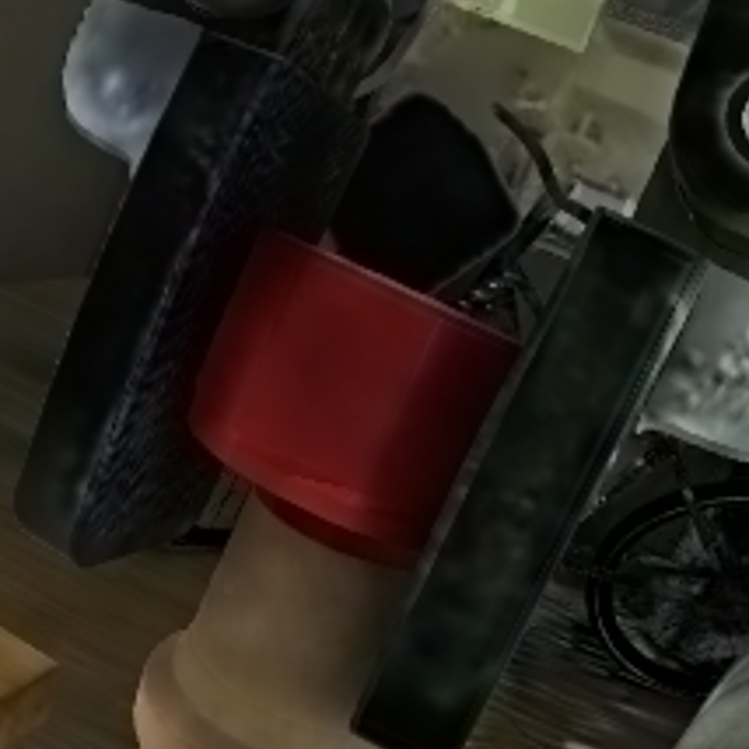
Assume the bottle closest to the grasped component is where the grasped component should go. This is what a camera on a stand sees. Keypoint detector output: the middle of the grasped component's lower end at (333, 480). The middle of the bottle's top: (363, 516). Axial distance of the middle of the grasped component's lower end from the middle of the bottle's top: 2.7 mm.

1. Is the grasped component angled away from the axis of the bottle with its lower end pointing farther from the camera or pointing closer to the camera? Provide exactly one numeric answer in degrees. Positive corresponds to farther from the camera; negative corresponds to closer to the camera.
-5

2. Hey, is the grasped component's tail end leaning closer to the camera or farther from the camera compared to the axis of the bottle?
Farther

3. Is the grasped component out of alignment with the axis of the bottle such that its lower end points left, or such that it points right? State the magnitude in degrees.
Left, 4°

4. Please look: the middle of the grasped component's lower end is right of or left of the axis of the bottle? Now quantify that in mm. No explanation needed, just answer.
Left, 3.1 mm

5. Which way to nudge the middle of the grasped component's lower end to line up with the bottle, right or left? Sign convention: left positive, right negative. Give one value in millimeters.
-3.1

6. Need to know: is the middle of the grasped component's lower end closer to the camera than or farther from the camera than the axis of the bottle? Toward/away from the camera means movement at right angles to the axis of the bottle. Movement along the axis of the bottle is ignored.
Closer

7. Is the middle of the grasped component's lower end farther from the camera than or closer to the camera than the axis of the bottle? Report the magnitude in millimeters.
Closer, 2.4 mm
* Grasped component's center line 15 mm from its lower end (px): (415, 296)
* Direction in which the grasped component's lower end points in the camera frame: [-0.42, 0.91, 0.03]
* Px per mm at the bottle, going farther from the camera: 4.2
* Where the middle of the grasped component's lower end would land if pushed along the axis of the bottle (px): (322, 512)
